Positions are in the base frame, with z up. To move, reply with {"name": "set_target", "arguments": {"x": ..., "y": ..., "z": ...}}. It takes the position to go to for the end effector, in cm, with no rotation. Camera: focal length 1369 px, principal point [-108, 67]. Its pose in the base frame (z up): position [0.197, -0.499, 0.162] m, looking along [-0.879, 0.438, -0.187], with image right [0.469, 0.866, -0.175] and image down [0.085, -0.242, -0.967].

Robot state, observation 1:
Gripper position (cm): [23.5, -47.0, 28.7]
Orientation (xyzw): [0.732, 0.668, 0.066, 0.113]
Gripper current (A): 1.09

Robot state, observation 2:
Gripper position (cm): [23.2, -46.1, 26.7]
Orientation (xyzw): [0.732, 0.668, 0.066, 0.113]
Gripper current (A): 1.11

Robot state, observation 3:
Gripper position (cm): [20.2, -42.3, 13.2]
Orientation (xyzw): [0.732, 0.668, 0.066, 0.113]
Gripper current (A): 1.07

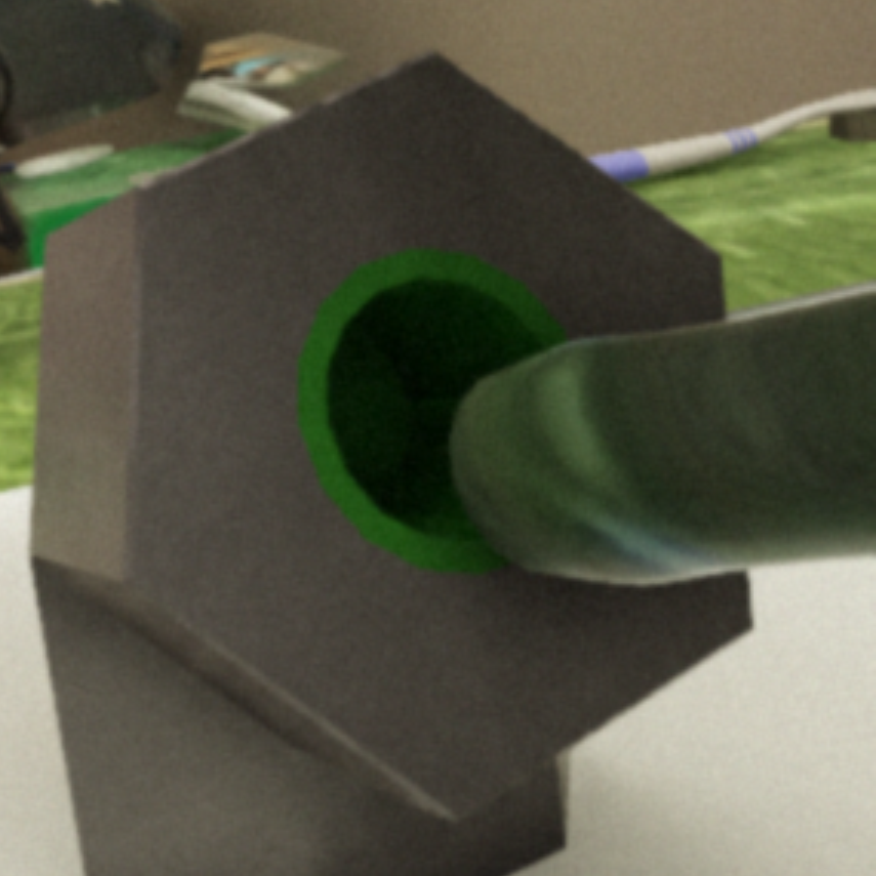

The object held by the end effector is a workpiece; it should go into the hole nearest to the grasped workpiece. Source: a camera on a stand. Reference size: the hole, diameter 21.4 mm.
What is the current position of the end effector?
[20.2, -42.3, 13.2]
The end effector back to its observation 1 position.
{"name": "set_target", "arguments": {"x": 23.5, "y": -47.0, "z": 28.7}}
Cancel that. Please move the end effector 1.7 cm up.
{"name": "set_target", "arguments": {"x": 20.2, "y": -42.3, "z": 14.9}}
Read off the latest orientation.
[0.732, 0.668, 0.066, 0.113]
